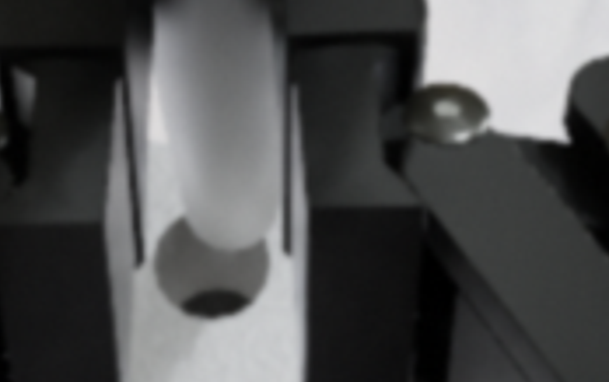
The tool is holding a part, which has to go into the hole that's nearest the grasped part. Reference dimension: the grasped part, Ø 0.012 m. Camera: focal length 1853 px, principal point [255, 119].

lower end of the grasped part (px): [231, 204]
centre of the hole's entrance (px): [211, 262]
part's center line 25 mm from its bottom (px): [229, 171]
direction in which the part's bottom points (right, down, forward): [0.00, 0.20, 0.98]
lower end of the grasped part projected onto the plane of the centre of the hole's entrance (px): [233, 240]
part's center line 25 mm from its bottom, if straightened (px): [227, 128]

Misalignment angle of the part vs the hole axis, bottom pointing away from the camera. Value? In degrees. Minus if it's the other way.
+12

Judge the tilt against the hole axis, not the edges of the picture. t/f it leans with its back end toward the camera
true

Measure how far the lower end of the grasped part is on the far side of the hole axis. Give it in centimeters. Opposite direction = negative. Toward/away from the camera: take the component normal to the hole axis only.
+0.29

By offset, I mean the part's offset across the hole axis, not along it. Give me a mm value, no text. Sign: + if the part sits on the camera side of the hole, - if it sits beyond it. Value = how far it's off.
-2.9
